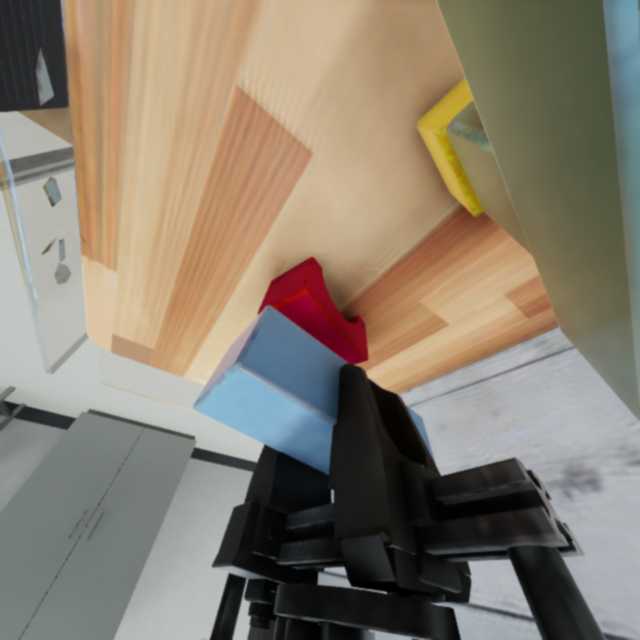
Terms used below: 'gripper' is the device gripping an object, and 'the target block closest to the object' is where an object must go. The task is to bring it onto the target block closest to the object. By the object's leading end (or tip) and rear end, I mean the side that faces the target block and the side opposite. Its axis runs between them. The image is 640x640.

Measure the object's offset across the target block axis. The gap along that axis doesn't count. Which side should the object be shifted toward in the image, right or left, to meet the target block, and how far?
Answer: Left, 9.3 mm
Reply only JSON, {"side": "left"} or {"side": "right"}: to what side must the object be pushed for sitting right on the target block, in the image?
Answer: {"side": "left"}
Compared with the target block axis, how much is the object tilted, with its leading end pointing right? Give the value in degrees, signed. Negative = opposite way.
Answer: +1.4
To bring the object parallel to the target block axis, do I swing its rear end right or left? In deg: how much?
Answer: Right, 1.4°
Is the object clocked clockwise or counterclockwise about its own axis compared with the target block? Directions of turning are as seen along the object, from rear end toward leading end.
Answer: Counterclockwise
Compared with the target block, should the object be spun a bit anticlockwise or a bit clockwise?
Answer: clockwise
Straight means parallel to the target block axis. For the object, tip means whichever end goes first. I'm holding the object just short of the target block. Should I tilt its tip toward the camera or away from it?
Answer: Toward the camera.
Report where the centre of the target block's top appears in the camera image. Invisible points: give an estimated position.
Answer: (317, 340)
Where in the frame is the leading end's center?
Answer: (333, 383)
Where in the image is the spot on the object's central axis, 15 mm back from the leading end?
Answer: (331, 415)
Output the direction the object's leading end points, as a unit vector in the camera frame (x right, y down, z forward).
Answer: [0.10, -0.58, 0.81]
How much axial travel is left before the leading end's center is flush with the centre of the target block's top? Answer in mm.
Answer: 24.4 mm
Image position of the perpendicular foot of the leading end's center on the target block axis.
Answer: (312, 383)
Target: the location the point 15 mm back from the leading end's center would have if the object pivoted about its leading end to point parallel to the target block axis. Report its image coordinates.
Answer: (332, 418)
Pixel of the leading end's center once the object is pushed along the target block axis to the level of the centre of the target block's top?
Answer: (335, 341)
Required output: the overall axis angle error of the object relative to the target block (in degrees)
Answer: 10.1°
